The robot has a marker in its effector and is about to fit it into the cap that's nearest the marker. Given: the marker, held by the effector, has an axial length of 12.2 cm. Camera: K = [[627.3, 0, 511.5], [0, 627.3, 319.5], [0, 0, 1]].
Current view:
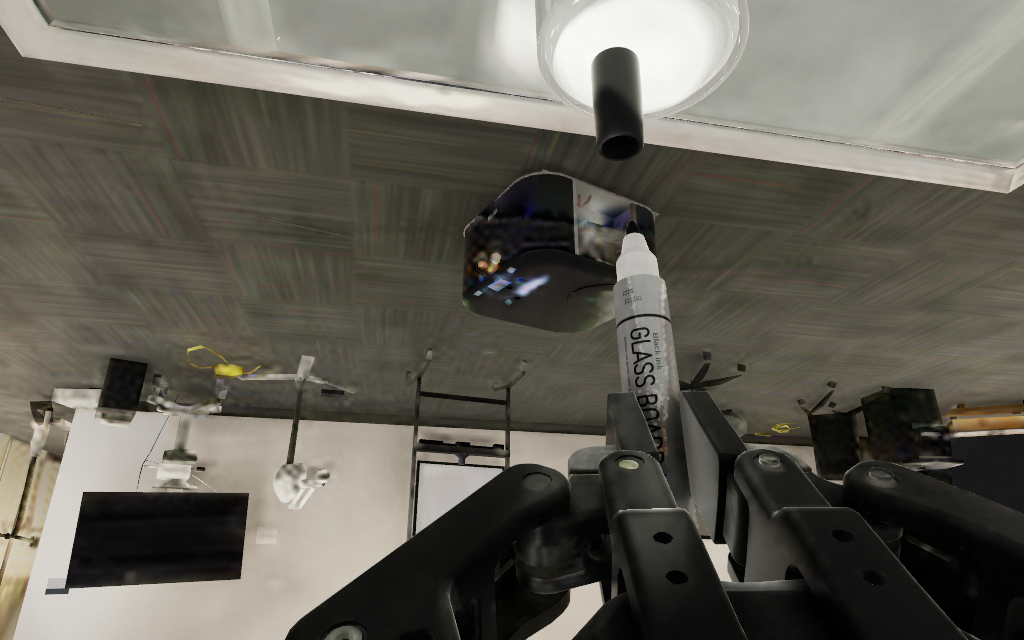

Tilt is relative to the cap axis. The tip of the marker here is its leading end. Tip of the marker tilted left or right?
Left
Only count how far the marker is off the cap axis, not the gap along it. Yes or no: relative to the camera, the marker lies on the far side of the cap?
No
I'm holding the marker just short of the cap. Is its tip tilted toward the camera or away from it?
Away from the camera.
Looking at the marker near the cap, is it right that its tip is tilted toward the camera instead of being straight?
No
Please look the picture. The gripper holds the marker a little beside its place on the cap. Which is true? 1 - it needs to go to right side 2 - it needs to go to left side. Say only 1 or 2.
2
